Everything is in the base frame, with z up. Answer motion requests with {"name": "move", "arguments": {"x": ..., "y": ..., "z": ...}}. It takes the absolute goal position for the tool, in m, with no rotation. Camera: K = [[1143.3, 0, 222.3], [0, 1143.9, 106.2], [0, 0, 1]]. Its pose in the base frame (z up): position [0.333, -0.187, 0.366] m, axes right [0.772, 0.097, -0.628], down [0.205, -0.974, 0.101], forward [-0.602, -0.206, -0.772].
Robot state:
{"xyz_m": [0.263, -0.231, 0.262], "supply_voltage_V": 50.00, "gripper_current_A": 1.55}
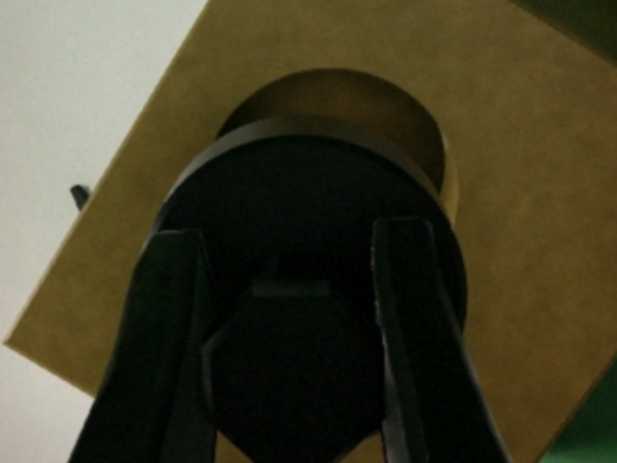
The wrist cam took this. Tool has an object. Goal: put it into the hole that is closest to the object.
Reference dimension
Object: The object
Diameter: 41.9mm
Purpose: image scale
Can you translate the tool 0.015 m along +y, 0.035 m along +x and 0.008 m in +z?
{"name": "move", "arguments": {"x": 0.298, "y": -0.216, "z": 0.270}}

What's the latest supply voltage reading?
50.00 V
